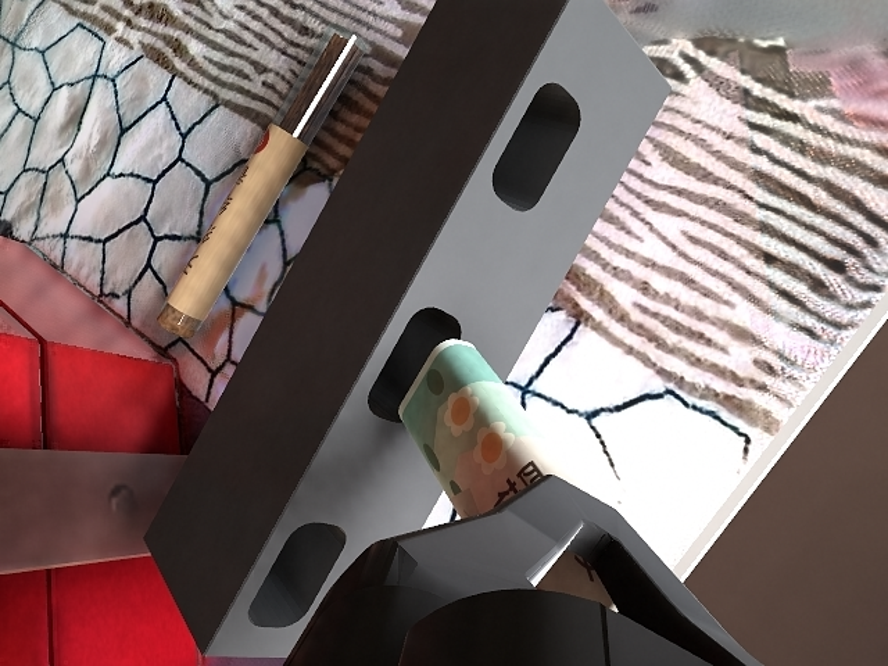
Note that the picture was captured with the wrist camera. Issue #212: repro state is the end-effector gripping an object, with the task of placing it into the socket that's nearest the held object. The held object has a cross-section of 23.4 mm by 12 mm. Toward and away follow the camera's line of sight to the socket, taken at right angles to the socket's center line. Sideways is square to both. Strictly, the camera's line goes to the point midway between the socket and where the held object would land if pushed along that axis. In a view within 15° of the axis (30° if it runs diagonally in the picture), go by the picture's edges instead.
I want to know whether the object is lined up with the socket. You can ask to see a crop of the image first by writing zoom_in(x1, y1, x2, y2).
zoom_in(230, 210, 650, 630)
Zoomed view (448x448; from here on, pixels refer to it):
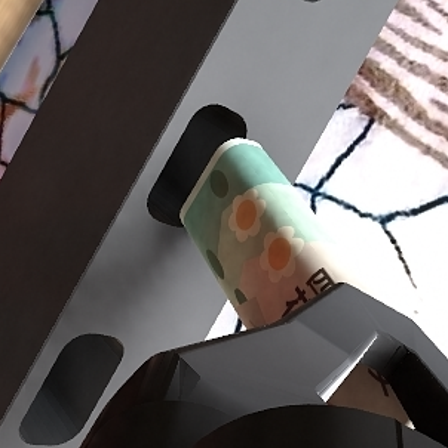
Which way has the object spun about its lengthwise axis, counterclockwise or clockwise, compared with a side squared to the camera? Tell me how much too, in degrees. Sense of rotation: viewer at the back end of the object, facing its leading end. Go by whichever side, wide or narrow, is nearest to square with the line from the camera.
Counterclockwise, 33°
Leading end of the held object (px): [219, 182]
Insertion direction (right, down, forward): [-0.59, -0.37, 0.72]
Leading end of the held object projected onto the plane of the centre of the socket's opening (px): [198, 167]
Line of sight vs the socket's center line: 44°
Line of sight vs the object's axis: 47°
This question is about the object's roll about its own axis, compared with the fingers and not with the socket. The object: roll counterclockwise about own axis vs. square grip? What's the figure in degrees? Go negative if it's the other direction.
1
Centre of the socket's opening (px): [198, 167]
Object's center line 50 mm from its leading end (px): [345, 364]
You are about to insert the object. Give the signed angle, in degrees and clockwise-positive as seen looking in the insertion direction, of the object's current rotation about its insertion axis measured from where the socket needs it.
-11°
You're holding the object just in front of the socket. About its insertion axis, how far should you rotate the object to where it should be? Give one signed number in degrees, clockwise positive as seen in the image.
+11°
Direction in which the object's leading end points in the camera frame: [-0.43, -0.56, 0.71]
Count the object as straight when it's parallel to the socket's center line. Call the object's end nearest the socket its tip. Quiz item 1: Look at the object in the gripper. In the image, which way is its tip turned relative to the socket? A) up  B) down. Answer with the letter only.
A
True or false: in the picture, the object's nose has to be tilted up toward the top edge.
False
